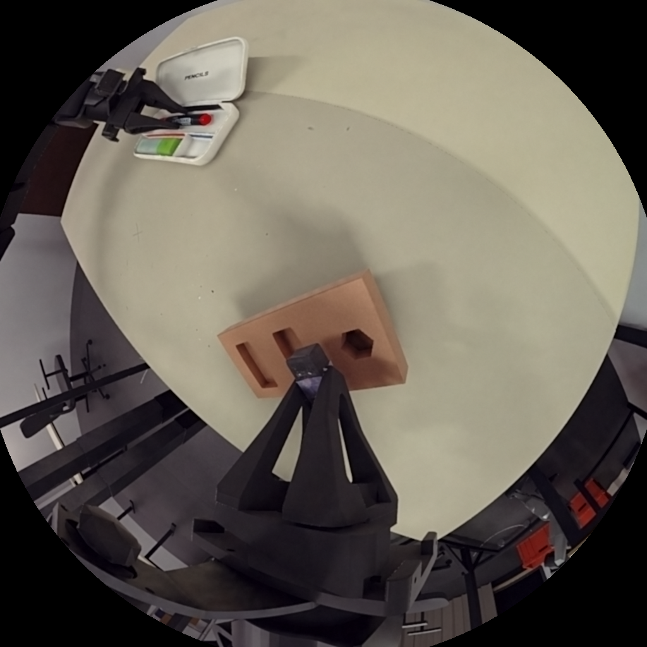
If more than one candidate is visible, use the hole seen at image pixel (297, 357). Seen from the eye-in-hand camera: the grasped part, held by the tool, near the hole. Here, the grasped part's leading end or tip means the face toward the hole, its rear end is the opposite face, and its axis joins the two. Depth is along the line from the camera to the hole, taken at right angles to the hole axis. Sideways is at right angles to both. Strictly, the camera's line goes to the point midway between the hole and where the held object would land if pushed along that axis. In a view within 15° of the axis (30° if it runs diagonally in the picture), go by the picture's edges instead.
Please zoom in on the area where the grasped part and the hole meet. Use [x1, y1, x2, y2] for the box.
[200, 220, 430, 450]
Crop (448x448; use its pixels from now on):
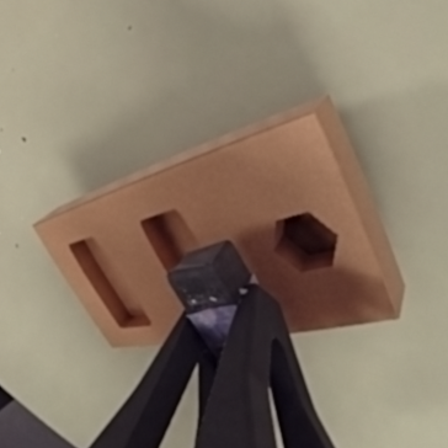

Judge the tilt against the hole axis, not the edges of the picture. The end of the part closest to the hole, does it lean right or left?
It leans left.

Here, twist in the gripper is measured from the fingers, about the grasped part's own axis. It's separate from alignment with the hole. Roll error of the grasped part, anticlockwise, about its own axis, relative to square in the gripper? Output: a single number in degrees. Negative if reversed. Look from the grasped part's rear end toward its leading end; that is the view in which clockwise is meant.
0

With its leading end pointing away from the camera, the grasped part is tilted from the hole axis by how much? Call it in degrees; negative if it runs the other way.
+4

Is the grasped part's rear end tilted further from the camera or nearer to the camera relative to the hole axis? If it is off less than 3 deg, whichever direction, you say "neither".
nearer

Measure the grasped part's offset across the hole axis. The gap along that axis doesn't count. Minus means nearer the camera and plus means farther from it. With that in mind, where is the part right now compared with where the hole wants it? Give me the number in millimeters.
-18 mm

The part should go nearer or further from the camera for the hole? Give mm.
Further, 18 mm.

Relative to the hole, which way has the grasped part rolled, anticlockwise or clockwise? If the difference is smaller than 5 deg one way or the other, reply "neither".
neither
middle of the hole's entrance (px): (189, 268)
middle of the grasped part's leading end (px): (242, 300)
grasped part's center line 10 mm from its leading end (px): (231, 322)
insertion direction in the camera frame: [0.39, -0.45, 0.80]
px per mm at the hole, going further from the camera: 2.0
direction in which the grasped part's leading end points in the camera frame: [0.30, -0.43, 0.85]
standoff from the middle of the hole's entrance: 15 mm
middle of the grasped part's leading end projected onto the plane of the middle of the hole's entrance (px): (260, 272)
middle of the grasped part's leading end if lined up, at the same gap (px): (168, 294)
